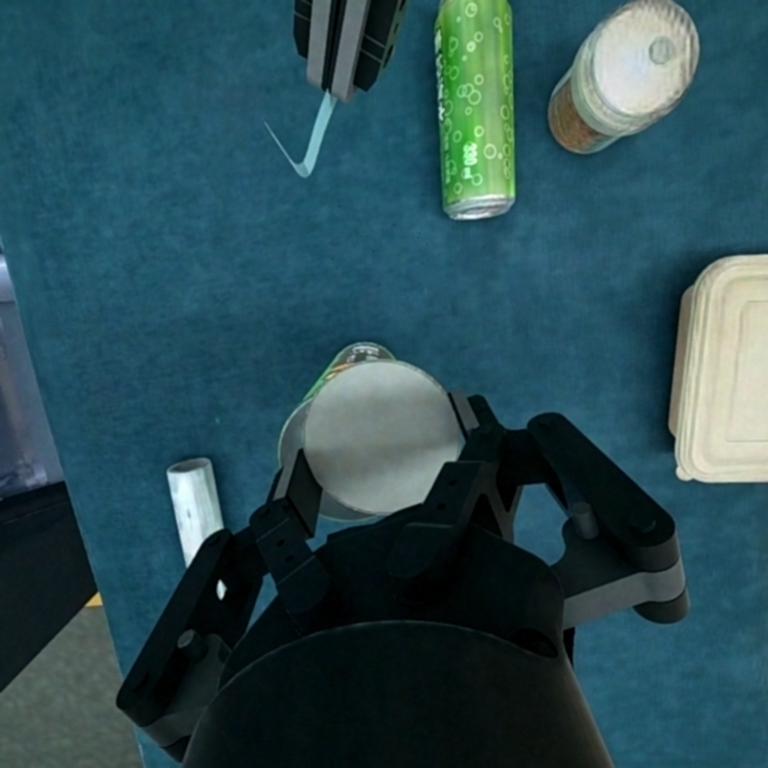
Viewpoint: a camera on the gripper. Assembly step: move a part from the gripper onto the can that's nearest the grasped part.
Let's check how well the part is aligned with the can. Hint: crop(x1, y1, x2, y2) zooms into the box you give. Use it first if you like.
crop(170, 180, 540, 550)
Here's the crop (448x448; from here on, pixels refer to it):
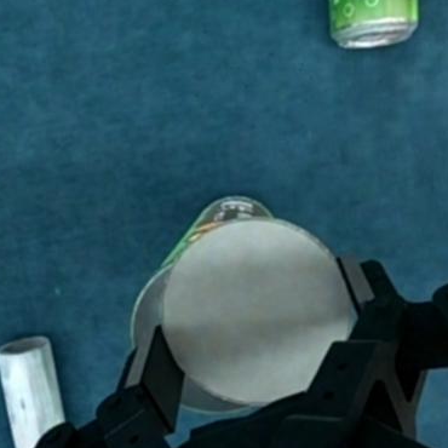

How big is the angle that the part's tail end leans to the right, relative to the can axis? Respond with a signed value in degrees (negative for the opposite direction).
-5

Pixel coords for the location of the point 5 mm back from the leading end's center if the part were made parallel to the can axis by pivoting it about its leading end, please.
(256, 313)

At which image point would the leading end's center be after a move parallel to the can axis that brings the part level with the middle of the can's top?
(256, 304)

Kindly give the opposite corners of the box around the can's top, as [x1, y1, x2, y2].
[128, 250, 302, 414]

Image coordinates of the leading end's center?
(256, 309)

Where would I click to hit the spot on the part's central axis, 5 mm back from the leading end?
(255, 313)

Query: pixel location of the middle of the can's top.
(215, 335)

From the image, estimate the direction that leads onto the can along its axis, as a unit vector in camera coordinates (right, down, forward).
[0.00, -0.20, 0.98]

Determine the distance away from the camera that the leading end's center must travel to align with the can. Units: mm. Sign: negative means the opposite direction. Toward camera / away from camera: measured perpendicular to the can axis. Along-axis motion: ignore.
+14.3

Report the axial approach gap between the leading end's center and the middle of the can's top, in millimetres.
5.9

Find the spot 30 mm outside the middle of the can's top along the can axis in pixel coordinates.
(208, 368)

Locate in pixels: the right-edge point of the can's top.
(302, 345)

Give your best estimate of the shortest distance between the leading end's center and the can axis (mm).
20.1
